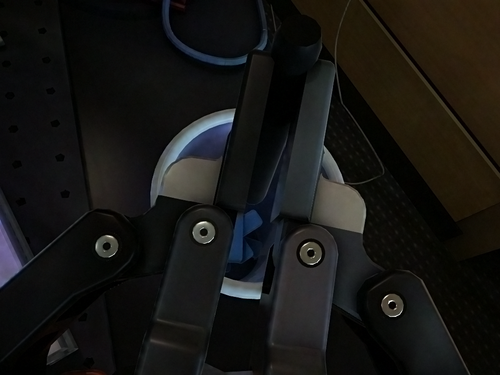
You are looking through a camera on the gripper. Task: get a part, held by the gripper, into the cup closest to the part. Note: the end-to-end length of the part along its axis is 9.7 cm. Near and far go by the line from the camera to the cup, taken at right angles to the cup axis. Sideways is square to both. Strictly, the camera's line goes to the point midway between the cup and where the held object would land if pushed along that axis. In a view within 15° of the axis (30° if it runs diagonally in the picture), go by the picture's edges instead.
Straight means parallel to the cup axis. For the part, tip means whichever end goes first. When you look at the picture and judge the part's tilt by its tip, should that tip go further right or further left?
The tip should go further left.
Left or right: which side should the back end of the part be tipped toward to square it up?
Right
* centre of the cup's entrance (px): (254, 193)
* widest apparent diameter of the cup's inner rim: 180 px
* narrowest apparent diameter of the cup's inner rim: 166 px
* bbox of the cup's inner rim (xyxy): [162, 115, 339, 285]
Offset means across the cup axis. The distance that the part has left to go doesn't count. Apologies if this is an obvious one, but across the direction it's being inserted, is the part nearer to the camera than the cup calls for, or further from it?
nearer
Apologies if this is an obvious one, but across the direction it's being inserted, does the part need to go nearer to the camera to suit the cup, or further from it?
further
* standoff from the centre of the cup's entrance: 7 mm
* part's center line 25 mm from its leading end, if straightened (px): (264, 172)
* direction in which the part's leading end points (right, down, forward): [-0.10, 0.38, 0.92]
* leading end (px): (252, 195)
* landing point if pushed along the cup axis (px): (249, 200)
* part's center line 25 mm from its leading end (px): (259, 170)
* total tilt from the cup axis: 5 degrees
